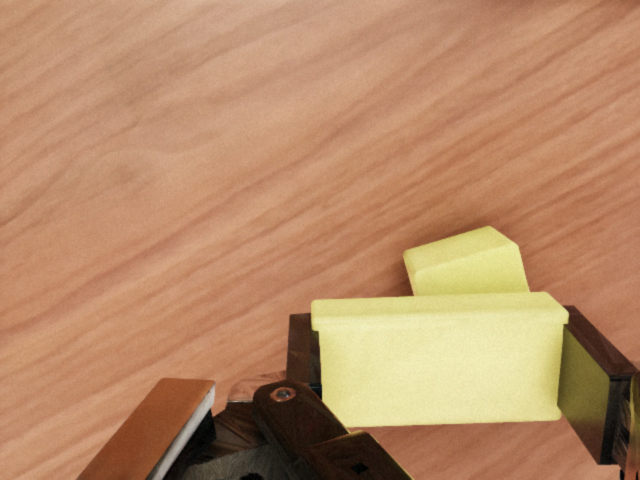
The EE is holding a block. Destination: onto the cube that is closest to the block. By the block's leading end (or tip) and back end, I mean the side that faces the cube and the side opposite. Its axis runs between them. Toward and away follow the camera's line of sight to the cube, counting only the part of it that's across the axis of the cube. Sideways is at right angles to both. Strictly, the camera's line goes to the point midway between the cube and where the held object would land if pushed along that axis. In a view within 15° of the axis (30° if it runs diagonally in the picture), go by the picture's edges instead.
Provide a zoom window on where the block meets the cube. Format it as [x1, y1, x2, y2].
[260, 140, 600, 480]
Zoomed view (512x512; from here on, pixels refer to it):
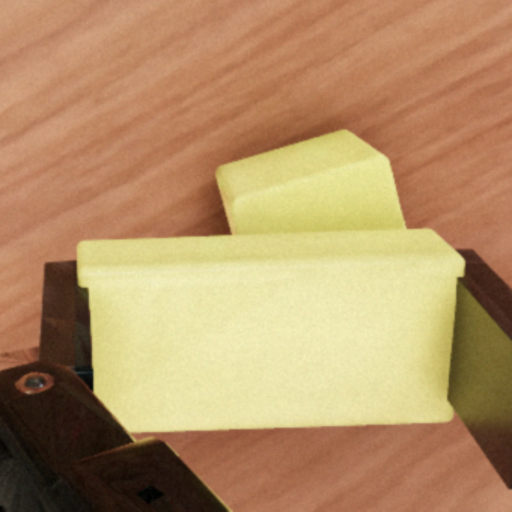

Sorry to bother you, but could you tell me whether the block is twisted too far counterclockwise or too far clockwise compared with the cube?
Clockwise

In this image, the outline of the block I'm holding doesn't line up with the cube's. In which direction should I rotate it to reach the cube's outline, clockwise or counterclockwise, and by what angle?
Counterclockwise, 16.1°.

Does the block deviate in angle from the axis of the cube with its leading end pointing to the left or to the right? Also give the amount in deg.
1.1 degrees left

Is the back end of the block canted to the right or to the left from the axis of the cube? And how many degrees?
1.1 degrees right

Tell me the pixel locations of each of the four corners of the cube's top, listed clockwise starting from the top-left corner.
(224, 200), (388, 151), (430, 306), (270, 350)

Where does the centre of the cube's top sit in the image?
(328, 253)

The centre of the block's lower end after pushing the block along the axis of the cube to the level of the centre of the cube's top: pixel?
(249, 298)

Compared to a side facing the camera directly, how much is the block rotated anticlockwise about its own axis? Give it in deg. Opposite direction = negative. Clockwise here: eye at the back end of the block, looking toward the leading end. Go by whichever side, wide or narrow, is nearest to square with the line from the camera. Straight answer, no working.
-22.3

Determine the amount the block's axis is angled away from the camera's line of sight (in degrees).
26.0

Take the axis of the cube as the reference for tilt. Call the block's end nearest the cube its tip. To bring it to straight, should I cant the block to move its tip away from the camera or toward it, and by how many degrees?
Tip away from the camera, 5.4°

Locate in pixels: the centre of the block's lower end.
(253, 311)

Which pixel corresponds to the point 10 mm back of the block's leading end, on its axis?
(264, 336)

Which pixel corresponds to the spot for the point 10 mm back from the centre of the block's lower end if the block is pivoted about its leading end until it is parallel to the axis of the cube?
(261, 331)

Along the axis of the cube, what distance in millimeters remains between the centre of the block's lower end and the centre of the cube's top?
6.5 mm

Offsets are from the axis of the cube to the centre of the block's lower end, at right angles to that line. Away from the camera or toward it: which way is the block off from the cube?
away

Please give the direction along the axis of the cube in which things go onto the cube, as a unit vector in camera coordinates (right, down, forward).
[0.05, -0.18, 0.98]
